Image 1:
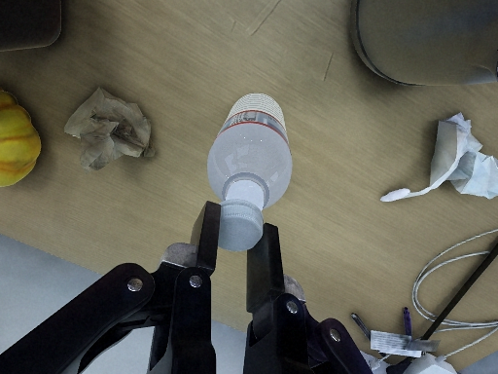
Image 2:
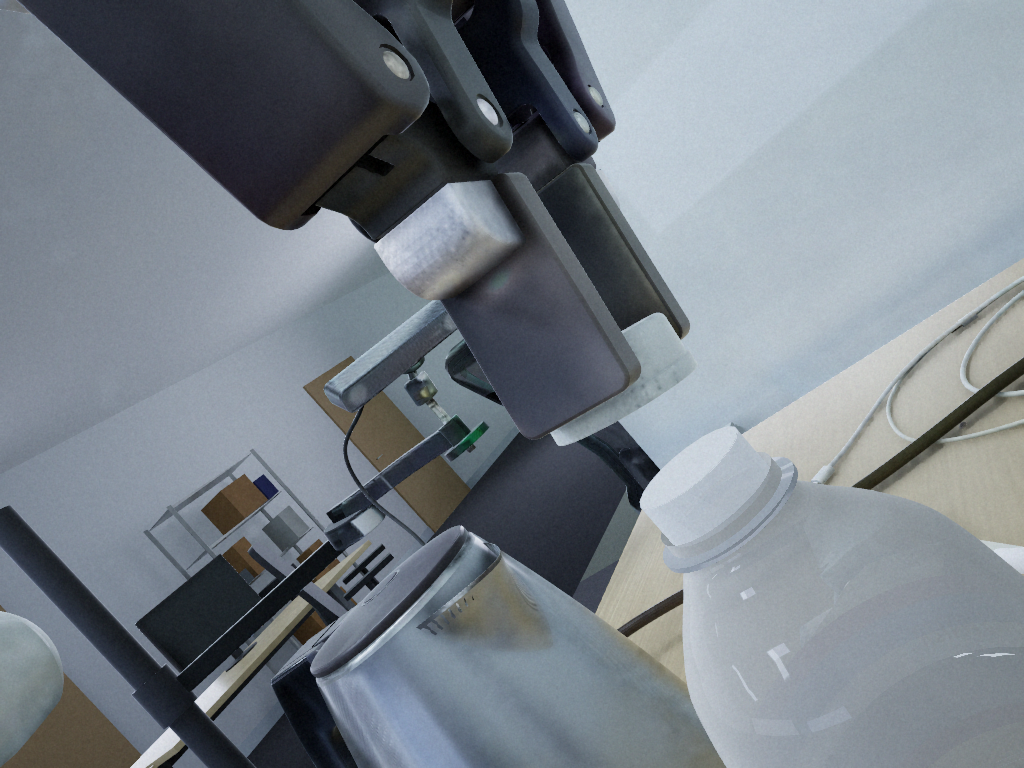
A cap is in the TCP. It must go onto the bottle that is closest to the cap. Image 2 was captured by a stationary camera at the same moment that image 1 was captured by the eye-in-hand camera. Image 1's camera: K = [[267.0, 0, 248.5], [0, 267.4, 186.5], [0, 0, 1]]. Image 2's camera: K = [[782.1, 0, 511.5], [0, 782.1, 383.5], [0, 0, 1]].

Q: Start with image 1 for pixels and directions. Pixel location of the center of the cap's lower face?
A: (236, 218)
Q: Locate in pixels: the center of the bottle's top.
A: (244, 204)
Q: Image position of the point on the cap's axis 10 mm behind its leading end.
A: (235, 233)
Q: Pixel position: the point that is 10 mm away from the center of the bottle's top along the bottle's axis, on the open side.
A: (242, 213)
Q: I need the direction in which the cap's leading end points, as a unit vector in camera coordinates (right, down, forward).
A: [0.01, -0.63, 0.77]
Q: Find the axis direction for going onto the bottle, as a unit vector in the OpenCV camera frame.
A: [0.06, -0.48, 0.88]
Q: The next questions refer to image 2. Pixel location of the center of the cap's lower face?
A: (627, 405)
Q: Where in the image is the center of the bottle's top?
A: (686, 466)
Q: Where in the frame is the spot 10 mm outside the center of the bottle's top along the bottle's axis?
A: (650, 425)
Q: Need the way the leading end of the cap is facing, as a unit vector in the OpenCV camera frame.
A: [0.51, 0.86, 0.01]
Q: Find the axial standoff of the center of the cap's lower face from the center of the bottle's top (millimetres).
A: 16.0 mm
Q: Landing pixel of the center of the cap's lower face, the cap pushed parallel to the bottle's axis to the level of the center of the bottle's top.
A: (686, 472)
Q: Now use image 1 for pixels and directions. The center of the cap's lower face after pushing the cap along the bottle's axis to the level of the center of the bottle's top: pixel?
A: (239, 202)
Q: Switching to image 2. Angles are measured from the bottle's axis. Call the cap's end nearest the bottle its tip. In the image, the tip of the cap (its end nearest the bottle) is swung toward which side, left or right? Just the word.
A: left
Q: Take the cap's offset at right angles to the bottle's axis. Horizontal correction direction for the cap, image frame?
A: right
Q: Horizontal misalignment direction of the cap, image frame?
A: left
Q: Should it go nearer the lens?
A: No
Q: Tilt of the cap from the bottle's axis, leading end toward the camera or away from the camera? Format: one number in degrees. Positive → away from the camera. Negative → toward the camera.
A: -3
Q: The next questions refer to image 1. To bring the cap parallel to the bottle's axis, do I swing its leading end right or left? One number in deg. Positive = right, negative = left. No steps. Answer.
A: 5
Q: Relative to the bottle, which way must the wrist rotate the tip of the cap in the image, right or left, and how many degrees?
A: Right, 5 degrees
